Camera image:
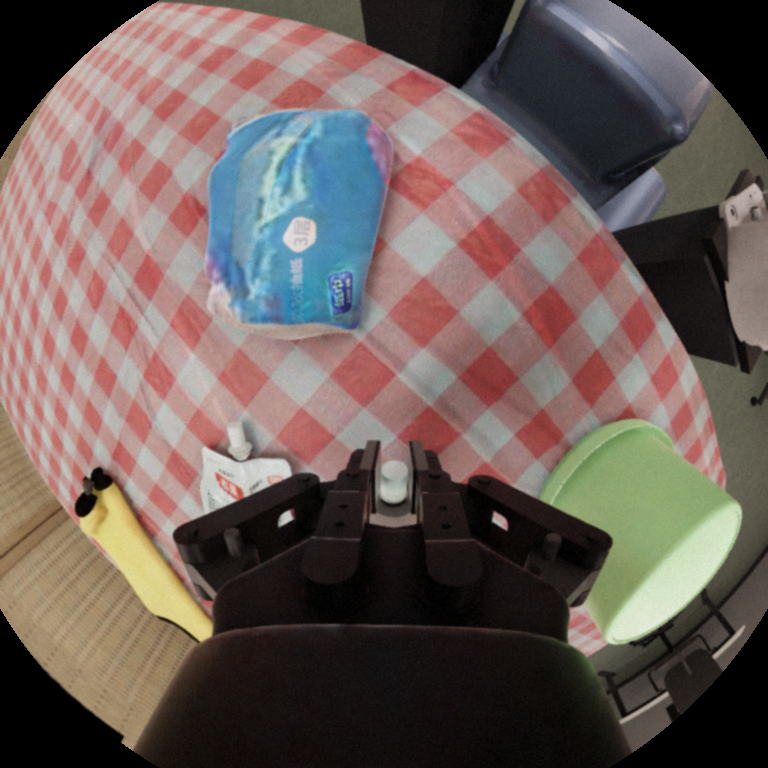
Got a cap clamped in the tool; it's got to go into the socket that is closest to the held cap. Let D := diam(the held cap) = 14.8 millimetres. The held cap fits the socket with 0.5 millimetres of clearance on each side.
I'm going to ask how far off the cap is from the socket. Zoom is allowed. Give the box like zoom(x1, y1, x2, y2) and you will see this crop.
zoom(350, 440, 450, 540)
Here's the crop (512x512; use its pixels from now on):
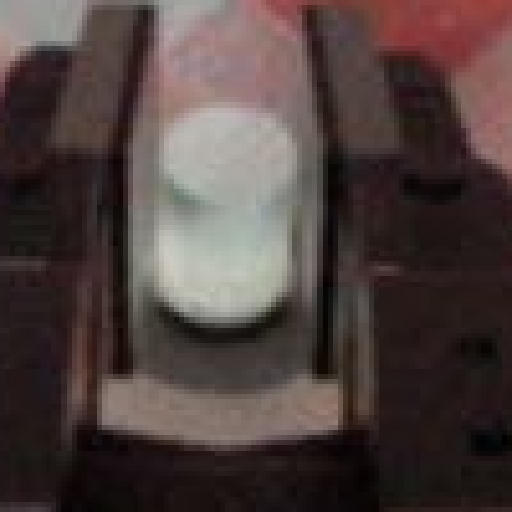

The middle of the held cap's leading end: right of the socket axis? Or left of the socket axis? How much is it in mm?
0.3 mm left

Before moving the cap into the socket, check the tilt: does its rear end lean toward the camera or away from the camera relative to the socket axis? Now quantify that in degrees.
7° away

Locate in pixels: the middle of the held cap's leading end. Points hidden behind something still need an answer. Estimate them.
[220, 269]

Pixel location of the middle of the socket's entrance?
[222, 279]

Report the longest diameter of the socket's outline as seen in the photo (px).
151

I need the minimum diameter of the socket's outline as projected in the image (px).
127

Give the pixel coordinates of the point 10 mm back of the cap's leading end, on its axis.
[225, 210]

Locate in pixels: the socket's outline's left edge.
[147, 276]

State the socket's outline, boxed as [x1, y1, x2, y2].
[147, 216, 297, 344]

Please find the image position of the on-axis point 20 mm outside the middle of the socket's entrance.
[225, 175]

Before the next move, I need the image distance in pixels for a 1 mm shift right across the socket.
9.5

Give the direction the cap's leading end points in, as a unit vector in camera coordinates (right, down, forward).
[-0.03, 0.84, 0.54]

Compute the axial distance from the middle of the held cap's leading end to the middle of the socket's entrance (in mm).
1.0

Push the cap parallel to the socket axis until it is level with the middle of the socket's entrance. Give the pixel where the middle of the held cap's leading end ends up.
[220, 274]
